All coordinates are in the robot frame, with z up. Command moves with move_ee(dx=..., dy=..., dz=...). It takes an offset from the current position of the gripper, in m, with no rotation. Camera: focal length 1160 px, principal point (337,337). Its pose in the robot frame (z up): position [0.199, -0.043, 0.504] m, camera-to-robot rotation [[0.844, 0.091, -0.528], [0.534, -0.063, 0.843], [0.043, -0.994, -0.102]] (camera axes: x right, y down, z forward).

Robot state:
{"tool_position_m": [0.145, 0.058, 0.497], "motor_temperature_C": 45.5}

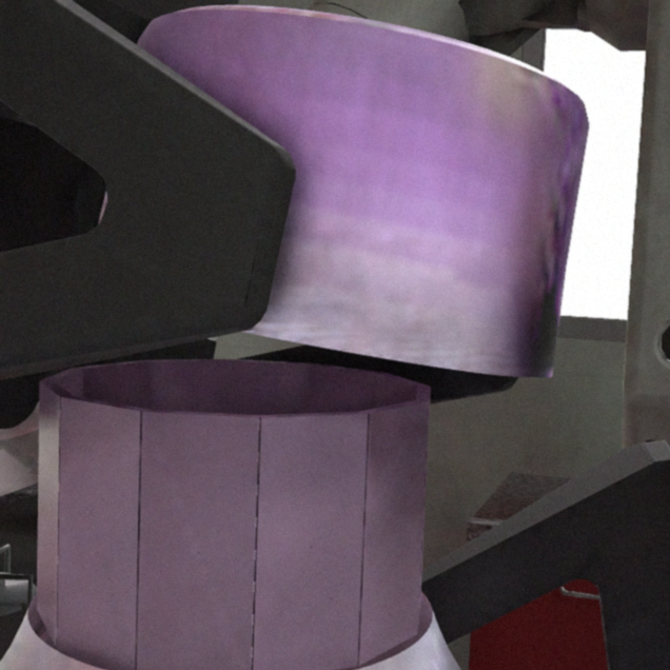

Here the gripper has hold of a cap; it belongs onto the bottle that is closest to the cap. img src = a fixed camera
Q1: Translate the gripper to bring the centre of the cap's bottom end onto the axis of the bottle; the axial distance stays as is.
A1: move_ee(dx=-0.010, dy=0.000, dz=0.000)
